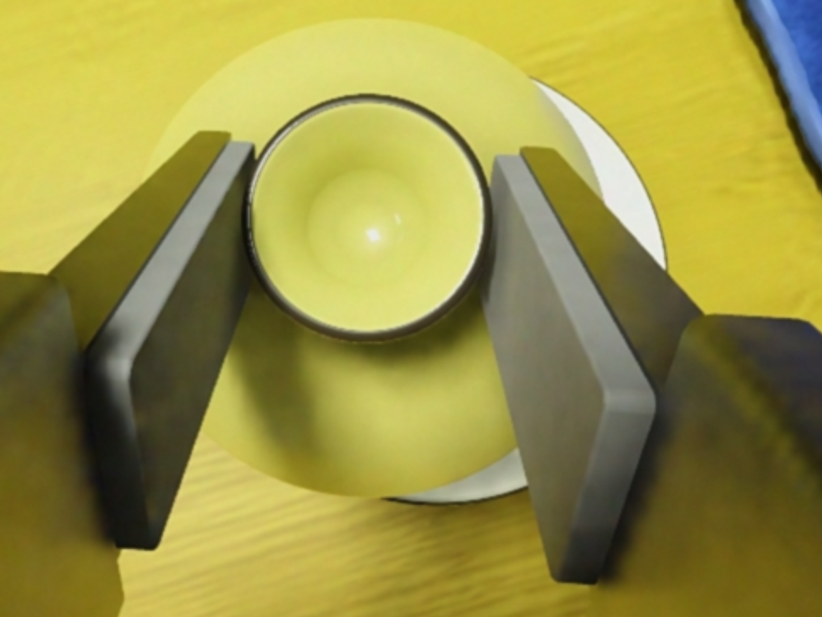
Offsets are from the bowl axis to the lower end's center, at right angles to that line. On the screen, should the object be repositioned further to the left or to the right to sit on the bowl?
It should be repositioned further to the right.
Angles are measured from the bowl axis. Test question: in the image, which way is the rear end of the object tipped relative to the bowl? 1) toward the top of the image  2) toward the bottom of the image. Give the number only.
2
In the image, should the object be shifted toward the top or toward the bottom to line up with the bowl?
Toward the top
